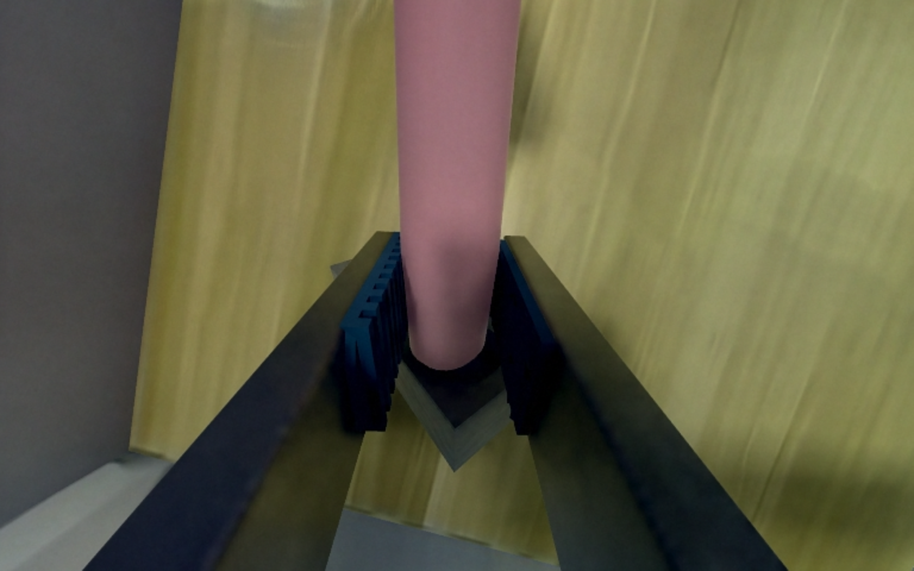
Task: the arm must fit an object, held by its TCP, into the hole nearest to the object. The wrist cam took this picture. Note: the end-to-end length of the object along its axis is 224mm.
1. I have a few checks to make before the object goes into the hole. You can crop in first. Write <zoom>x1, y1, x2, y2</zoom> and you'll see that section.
<zoom>170, 0, 680, 510</zoom>
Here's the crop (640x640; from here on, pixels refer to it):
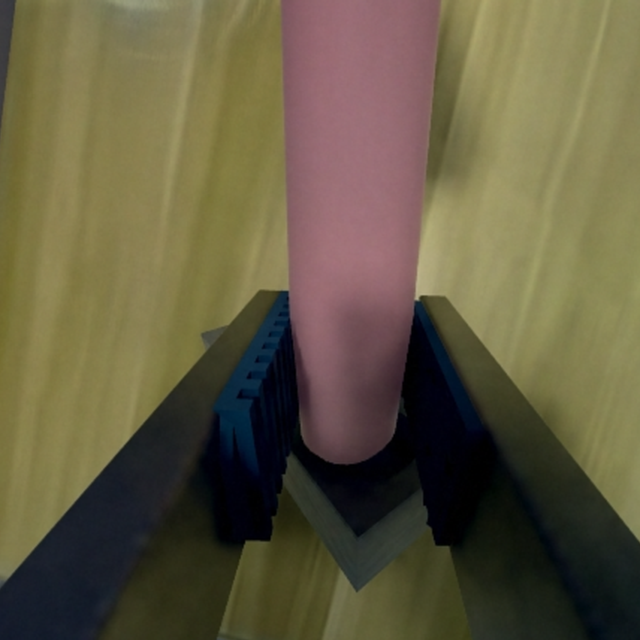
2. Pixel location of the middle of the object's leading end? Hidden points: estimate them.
[348, 434]
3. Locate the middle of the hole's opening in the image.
[371, 438]
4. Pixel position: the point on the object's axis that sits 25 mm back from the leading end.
[350, 353]
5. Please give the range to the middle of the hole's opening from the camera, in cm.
9.0 cm
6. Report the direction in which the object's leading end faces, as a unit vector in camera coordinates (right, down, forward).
[-0.03, 0.81, 0.58]
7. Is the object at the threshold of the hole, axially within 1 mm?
No
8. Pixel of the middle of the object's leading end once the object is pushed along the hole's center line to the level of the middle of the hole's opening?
[349, 443]
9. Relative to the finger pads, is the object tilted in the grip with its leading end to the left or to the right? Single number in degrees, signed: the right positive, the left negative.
+1
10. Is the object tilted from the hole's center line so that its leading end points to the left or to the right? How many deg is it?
1 deg left
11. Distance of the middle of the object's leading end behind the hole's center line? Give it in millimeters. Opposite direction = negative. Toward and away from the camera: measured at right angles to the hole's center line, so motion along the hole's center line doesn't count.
-1.8
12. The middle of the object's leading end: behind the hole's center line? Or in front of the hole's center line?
In front
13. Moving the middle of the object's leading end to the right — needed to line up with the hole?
Yes
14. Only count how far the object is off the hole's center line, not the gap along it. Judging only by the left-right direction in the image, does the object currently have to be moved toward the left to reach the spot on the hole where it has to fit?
No
